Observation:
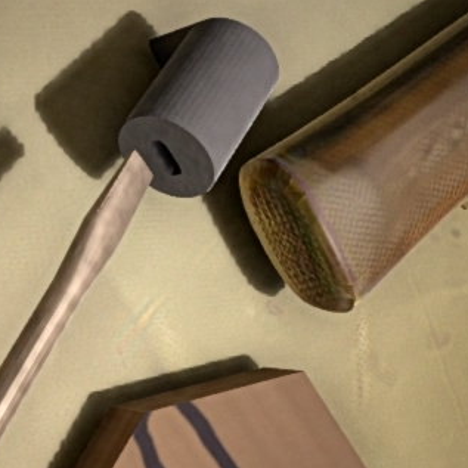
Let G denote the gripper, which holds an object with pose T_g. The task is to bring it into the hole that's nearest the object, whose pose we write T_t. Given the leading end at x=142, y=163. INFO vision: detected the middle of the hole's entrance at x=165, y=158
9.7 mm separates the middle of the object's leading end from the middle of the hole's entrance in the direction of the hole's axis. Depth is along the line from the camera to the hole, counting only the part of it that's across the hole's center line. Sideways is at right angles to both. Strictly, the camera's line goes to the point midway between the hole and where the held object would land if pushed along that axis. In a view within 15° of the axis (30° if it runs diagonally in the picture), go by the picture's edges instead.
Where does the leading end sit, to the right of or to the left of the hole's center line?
left
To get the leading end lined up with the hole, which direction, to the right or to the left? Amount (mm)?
3.1 mm right
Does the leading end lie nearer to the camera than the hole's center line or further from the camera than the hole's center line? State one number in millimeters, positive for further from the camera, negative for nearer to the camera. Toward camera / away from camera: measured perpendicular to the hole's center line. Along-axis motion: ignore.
-6.9
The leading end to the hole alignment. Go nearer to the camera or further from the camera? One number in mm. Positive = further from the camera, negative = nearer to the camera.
6.9
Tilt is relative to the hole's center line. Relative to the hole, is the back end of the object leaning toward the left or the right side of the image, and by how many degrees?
Toward the right side, 2.9 degrees
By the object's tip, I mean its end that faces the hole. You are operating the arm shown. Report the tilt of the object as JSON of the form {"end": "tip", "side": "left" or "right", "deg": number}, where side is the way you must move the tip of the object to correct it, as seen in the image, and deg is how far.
{"end": "tip", "side": "right", "deg": 2.9}
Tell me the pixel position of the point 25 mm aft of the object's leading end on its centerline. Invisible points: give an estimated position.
x=84, y=260
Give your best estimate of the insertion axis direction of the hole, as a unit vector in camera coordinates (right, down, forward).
[0.47, -0.72, 0.51]
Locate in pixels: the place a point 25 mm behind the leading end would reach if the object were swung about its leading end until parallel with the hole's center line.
x=77, y=257
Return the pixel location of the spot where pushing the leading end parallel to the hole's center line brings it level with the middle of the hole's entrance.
x=165, y=129
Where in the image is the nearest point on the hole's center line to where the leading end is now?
x=143, y=191
